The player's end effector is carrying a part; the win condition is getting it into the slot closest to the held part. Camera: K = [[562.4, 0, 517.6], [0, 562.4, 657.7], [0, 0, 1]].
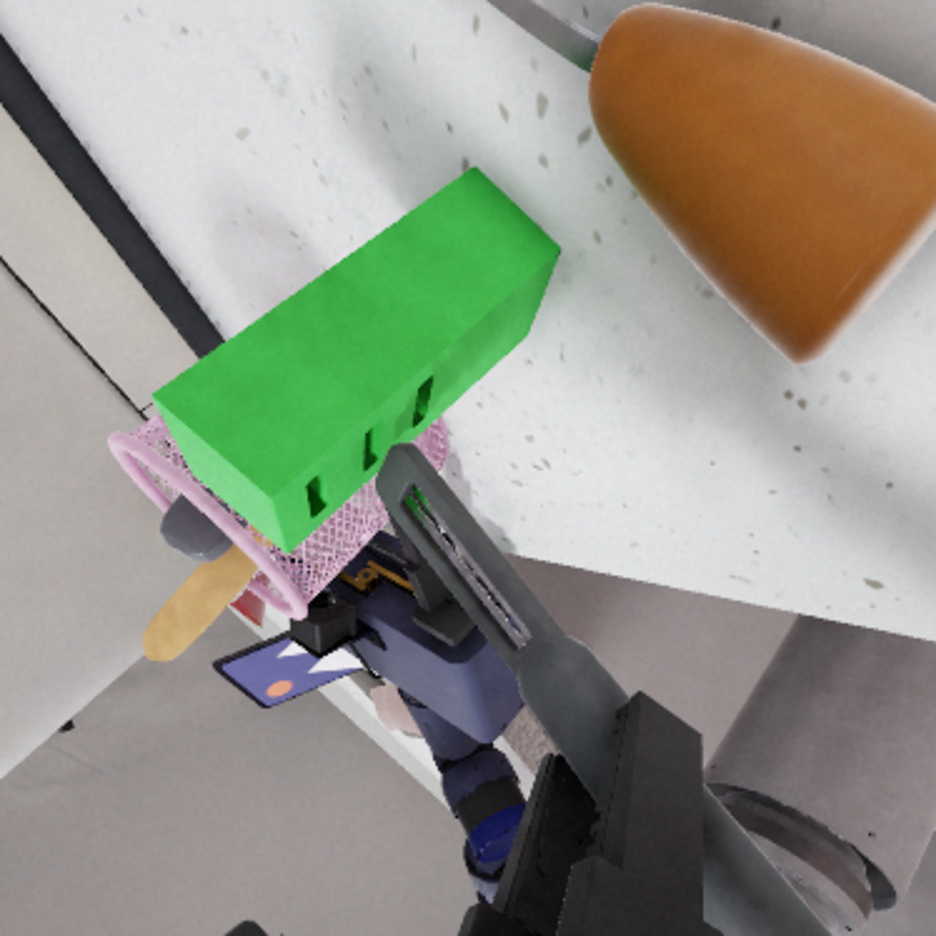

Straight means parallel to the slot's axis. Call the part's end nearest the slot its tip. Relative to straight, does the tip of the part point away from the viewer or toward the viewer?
away
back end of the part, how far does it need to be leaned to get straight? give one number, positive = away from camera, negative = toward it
+13°
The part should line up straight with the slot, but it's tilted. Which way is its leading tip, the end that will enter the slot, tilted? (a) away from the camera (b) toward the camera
a
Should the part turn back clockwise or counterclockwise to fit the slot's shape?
counterclockwise
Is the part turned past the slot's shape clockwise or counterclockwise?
clockwise
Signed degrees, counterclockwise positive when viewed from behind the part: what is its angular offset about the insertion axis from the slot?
-27
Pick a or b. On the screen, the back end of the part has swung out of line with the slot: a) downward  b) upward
a
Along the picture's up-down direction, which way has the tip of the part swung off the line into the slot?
Upward
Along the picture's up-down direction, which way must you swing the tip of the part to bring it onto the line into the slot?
Downward
